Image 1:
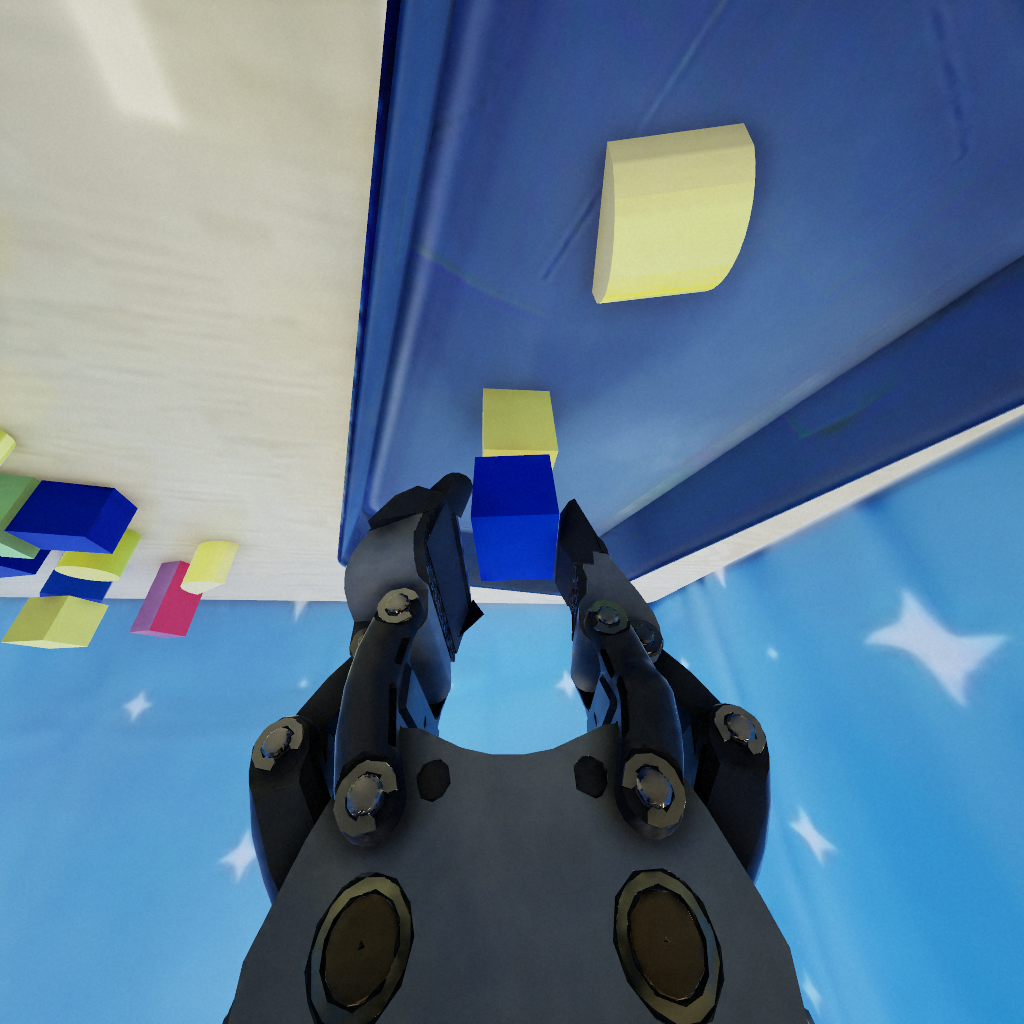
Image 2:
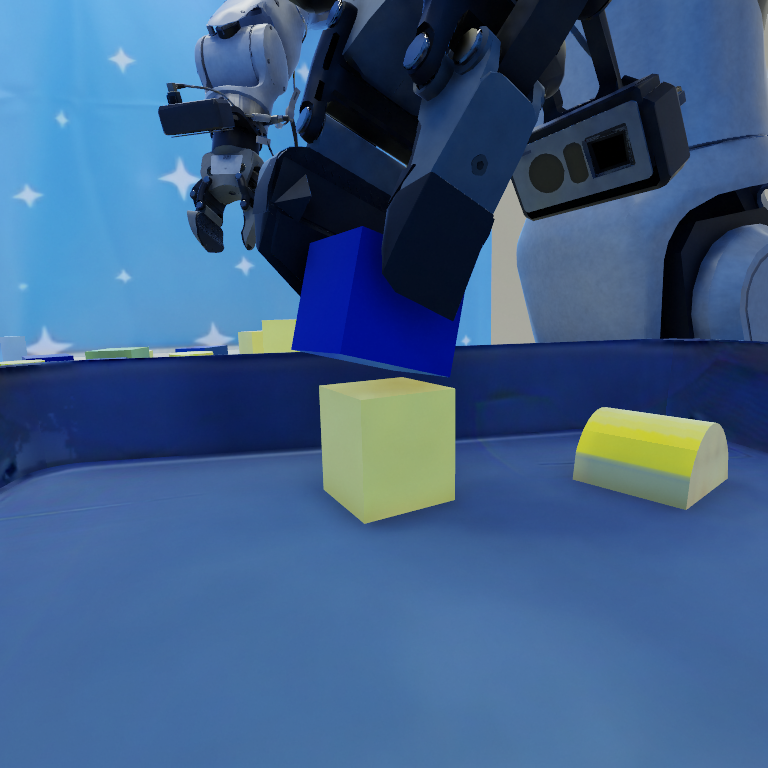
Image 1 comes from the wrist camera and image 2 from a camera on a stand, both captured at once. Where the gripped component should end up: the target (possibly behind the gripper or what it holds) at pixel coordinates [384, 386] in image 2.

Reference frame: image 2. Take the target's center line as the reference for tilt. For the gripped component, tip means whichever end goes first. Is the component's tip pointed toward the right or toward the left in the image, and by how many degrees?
Toward the left, 12°
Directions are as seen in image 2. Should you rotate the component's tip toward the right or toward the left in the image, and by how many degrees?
Toward the right, 12°
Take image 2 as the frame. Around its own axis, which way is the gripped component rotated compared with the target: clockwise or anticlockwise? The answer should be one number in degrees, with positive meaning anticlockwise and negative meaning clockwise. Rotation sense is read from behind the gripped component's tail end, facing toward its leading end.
6
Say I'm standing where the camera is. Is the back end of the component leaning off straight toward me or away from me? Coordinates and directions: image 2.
Away
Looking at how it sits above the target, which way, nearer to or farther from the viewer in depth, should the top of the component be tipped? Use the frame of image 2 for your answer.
Toward the viewer
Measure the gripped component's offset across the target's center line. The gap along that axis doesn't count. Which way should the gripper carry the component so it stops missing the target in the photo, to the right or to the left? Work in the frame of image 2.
It should carry it to the right.
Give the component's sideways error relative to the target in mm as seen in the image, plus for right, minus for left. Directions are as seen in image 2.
-4 mm
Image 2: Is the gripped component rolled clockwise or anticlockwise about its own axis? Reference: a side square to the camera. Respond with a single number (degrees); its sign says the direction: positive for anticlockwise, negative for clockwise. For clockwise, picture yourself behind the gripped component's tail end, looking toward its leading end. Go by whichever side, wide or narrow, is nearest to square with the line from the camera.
34
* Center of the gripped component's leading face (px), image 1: (513,491)
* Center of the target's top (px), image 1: (517,473)
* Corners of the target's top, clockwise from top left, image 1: (483,449), (559,451), (545,492), (482,492)
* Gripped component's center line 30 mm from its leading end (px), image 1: (516,551)
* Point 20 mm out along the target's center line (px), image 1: (520,516)
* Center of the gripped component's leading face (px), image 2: (370,363)
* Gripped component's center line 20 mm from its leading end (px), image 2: (382,292)
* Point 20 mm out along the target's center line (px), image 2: (382,313)
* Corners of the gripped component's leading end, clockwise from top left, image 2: (291,349), (340,353), (449,377), (391,370)
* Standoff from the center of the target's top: 7 mm
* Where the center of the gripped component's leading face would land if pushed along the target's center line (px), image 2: (370,387)
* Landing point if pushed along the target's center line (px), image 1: (512,477)
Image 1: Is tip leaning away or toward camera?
away
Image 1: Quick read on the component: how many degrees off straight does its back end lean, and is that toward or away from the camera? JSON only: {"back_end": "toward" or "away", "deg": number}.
{"back_end": "toward", "deg": 14}
